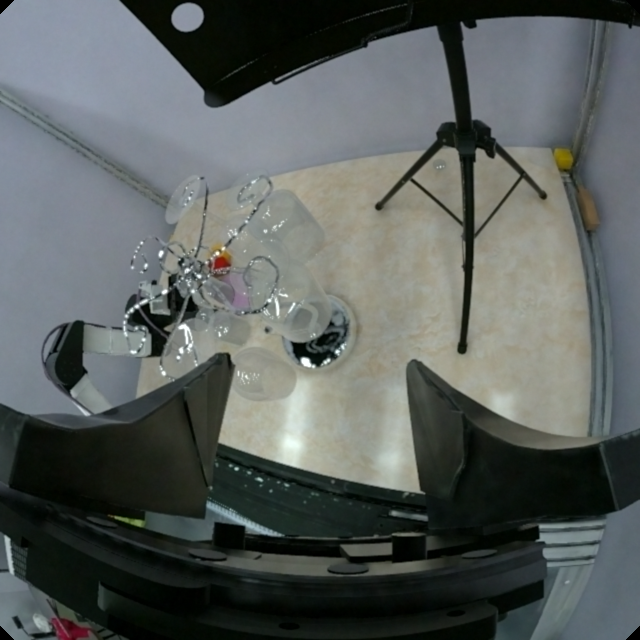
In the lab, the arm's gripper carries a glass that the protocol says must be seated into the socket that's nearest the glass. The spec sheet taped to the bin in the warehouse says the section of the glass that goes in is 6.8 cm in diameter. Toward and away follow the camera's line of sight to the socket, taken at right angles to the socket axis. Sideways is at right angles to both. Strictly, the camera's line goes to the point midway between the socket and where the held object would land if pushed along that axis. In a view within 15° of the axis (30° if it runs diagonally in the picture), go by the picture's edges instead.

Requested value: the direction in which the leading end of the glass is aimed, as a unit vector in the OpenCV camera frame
[0.42, 0.20, 0.88]
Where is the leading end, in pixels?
(223, 297)
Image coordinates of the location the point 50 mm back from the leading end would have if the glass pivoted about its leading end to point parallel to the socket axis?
(208, 291)
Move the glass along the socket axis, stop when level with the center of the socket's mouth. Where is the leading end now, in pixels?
(223, 298)
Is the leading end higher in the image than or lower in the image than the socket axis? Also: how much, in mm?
Can't tell exactly from this view: somewhere between 3.0 mm higher and 7.0 mm lower. A closer look or another angle would help.
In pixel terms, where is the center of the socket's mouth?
(223, 298)
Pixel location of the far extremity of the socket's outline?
(215, 294)
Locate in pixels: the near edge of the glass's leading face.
(232, 302)
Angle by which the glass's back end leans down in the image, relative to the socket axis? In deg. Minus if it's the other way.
+3
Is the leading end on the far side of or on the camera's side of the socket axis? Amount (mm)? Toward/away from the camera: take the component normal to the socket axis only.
Hard to tell from this view: somewhere between 5.0 mm to the camera's side and 10.0 mm to the far side. I'd look again from closer, or from another side.
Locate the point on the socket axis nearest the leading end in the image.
(223, 297)
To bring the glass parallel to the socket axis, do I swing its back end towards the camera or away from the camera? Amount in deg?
away, 1 deg
